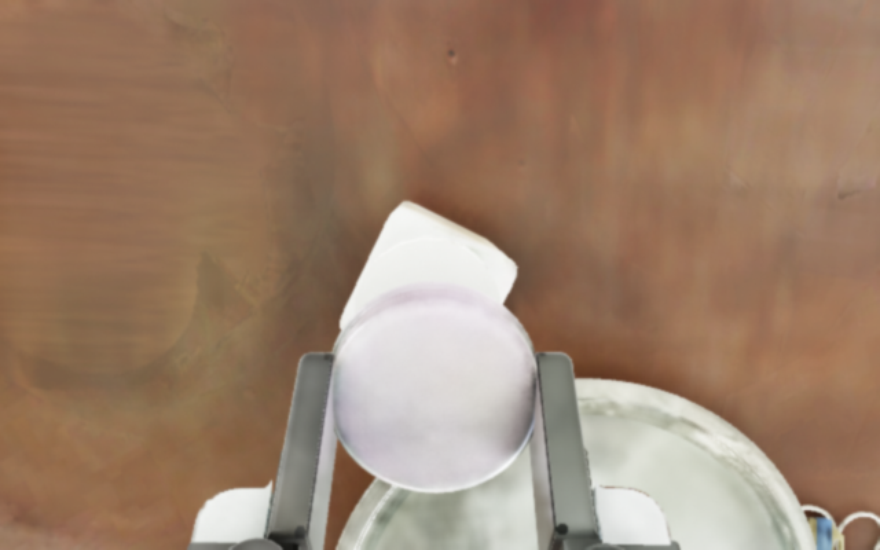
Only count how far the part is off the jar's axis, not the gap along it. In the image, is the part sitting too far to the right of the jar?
Yes

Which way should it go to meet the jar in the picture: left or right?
Left

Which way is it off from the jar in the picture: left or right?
Right

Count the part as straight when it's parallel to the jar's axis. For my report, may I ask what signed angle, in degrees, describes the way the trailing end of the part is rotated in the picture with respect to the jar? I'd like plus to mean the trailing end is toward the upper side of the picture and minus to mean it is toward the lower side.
-8°

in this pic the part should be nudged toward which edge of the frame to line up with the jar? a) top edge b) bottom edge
a
